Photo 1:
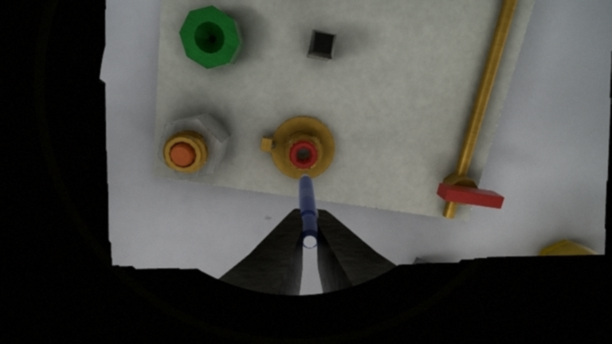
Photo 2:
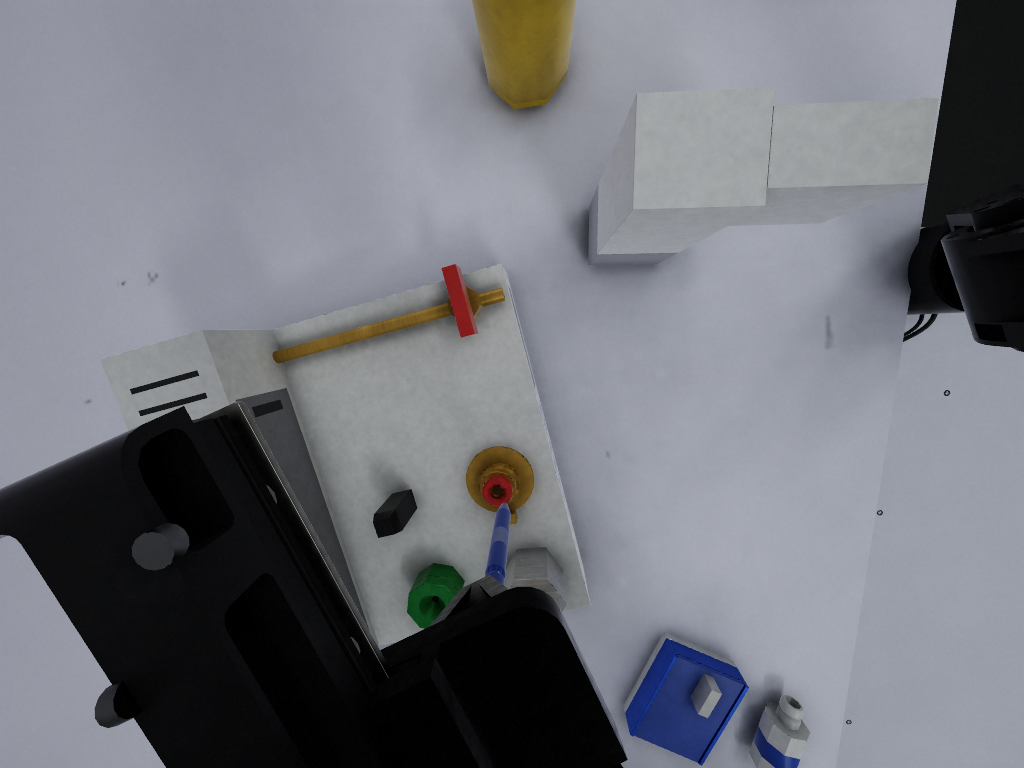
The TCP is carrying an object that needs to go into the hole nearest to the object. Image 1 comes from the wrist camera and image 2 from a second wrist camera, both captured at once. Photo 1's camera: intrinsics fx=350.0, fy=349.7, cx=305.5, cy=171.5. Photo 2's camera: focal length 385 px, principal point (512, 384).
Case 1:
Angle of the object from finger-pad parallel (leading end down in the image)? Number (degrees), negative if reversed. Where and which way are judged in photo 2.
0
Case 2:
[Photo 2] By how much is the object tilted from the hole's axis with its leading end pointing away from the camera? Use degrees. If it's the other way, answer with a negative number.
0
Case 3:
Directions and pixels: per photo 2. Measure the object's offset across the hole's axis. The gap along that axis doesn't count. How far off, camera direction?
5 mm too close to the camera.
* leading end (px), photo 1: (305, 176)
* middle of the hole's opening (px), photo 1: (303, 155)
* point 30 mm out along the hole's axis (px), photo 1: (304, 167)
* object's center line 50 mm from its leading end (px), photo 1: (307, 211)
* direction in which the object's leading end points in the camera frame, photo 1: [-0.02, -0.29, 0.96]
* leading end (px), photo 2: (504, 505)
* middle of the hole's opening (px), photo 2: (496, 492)
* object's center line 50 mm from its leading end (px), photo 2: (496, 561)
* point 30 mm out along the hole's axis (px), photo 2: (490, 517)
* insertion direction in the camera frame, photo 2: [0.07, -0.14, 0.99]
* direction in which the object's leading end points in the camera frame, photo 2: [0.04, -0.14, 0.99]
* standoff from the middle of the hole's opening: 23 mm
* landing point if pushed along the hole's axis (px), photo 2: (507, 487)
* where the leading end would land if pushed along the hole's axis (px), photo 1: (304, 166)
